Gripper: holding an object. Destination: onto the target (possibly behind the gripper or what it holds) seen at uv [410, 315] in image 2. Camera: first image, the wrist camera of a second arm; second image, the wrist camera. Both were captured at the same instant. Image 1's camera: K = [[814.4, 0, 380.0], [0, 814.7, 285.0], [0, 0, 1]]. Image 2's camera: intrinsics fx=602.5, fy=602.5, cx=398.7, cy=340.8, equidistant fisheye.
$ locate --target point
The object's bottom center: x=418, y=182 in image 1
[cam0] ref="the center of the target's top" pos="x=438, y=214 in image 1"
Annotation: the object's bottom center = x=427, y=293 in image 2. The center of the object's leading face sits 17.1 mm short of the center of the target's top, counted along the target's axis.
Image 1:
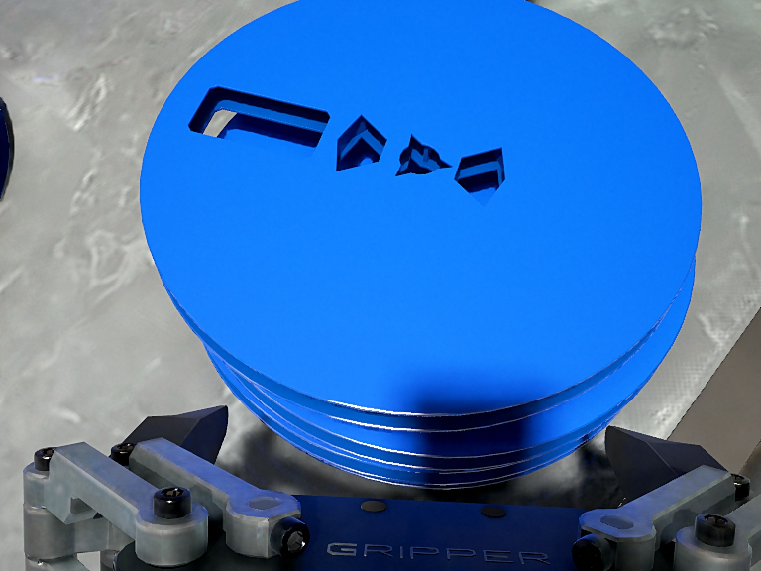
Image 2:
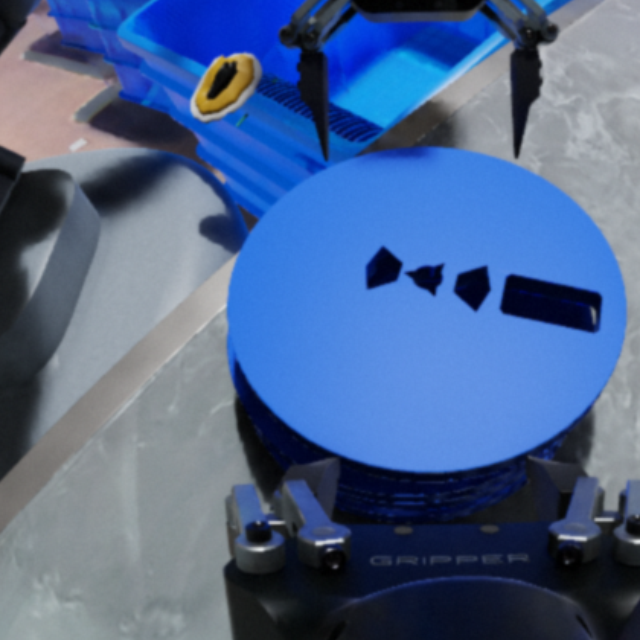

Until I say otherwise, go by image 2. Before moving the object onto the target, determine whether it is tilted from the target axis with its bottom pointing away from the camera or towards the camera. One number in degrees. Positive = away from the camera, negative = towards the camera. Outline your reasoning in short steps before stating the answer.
Bottom at x=427, y=293
10 mm back along its center line: x=427, y=279
If it were straight, that would be at x=427, y=279
The difference has a component of 0.2 px towards the camera
At about 1.79 px/mm, that's 0.2 / 1.79 = 0.1 mm
Its top leans asin(0.1 / 10) = 1° that way, so its bottom points away from the camera
Final answer: 1

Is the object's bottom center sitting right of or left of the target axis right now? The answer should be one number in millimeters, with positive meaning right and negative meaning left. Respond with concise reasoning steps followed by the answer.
Bottom at x=427, y=293, target at x=410, y=315
Gap along the axis ≈ 17.1 mm
Pushed straight on, it lands at x=427, y=314
Its miss has a component of 16.9 px right
Scale that way ≈ 2.11 px/mm
Offset = 16.9 / 2.11 = 8.0 mm
Final answer: 8.0

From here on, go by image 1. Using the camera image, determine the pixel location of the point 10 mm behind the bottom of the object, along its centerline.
x=419, y=162

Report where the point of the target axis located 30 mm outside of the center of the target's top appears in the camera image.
x=445, y=157

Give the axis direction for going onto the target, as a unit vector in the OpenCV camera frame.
[-0.02, 0.53, 0.85]

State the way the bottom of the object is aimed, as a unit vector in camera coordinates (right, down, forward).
[-0.01, 0.54, 0.84]

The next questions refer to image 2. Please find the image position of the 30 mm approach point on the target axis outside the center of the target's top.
x=408, y=275

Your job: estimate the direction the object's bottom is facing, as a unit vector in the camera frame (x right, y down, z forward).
[0.03, 0.53, 0.85]

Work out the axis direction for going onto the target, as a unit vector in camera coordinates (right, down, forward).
[0.03, 0.54, 0.84]

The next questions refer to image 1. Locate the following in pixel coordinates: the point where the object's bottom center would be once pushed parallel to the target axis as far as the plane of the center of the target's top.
x=415, y=213
